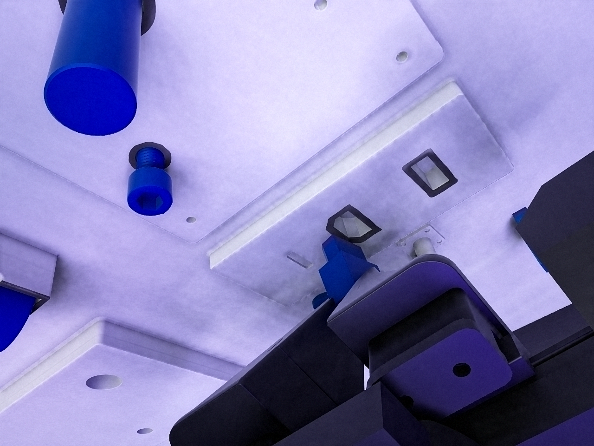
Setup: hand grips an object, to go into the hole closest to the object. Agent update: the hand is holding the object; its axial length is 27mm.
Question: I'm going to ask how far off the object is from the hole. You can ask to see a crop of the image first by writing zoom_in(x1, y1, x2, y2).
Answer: zoom_in(280, 200, 400, 320)
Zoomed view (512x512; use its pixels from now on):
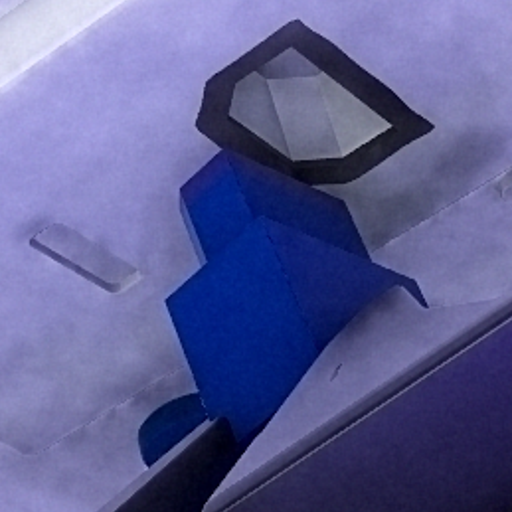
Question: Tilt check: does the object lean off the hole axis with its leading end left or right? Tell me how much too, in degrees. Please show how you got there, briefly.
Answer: Leading end at (255,202)
10 mm back along its center line: (291,286)
If it were straight, that would be at (282,290)
The difference has a component of 10.3 px right
At about 11.46 px/mm, that's 10.3 / 11.46 = 0.9 mm
Its tail end leans asin(0.9 / 10) = 5° that way, so its leading end points left
Final answer: 5° left
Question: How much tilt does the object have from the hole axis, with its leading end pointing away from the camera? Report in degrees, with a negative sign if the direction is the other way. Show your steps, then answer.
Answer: If it were straight, the object would be seen about 54° from end-on
It's seen about 53° from end-on
Its tail end leans 54 - 53 = 1° closer to the camera, so its leading end points farther from the camera
Final answer: 1
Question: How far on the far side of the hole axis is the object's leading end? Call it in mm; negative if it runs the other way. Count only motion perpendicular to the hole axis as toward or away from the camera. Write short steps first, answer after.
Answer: Leading end at (255,202), hole at (305,117)
Gap along the axis ≈ 9.2 mm
Pushed straight in, it lands at (232,125)
Its miss has a component of 14.1 px closer to the camera
Scale that way ≈ 6.62 px/mm
Offset = 14.1 / 6.62 = 2.1 mm
Final answer: -2.1
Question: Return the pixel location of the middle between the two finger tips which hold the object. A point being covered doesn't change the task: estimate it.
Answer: (353,368)
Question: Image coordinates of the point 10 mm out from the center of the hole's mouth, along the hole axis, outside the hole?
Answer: (332,200)
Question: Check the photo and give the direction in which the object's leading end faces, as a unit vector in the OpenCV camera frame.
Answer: [-0.26, -0.71, 0.66]
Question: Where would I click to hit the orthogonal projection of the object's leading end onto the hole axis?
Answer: (330,193)
